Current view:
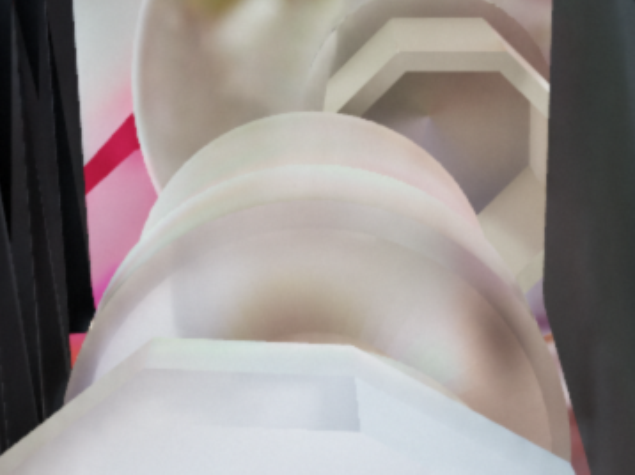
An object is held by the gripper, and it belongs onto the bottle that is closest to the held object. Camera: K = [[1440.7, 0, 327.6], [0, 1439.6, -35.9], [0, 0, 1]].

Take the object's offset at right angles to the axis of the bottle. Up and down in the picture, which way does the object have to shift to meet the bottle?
Up
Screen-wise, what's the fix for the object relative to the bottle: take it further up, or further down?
Take it further up on the screen.
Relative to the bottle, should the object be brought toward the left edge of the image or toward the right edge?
It should be brought toward the right edge.
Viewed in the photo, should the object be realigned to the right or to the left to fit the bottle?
Right
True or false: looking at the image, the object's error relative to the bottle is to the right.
False
